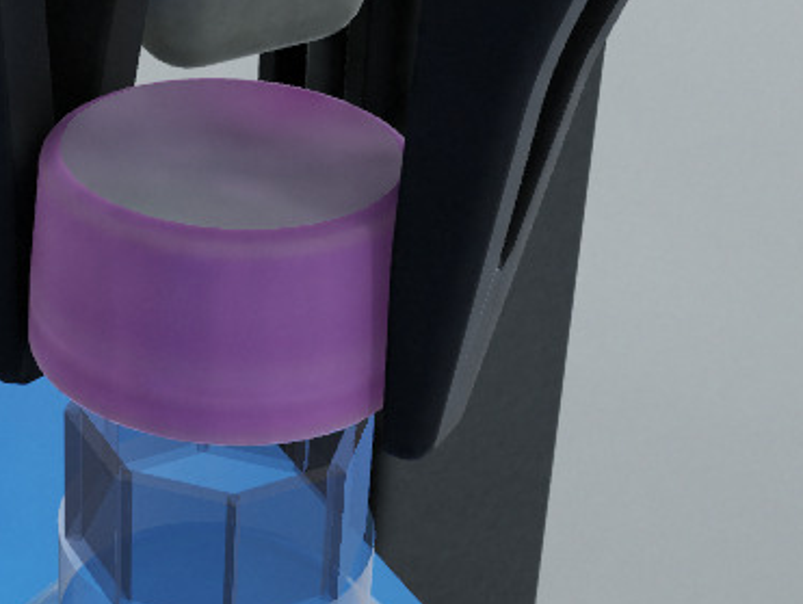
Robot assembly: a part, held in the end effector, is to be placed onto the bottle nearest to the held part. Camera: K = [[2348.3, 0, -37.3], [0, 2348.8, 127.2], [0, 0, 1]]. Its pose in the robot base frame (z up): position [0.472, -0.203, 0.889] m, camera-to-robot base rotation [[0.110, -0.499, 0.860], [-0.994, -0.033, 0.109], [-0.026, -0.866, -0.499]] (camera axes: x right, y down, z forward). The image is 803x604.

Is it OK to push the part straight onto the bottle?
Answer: Not yet. Tilt the part's tail end 4.7 degrees to the near side, pivoting on its bottom. Then push it straight on.

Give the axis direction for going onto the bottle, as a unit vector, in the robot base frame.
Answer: [0.00, 0.00, -1.00]

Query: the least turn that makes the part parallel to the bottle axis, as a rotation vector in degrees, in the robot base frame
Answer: [-1, -5, 0]

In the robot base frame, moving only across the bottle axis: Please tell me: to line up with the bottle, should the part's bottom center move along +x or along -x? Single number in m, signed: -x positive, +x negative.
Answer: 0.000
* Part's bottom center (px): [219, 343]
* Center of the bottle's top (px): [219, 407]
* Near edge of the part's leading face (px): [215, 447]
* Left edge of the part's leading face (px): [29, 331]
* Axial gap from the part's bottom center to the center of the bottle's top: 0.006 m
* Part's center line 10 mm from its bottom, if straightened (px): [222, 236]
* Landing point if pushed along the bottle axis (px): [217, 404]
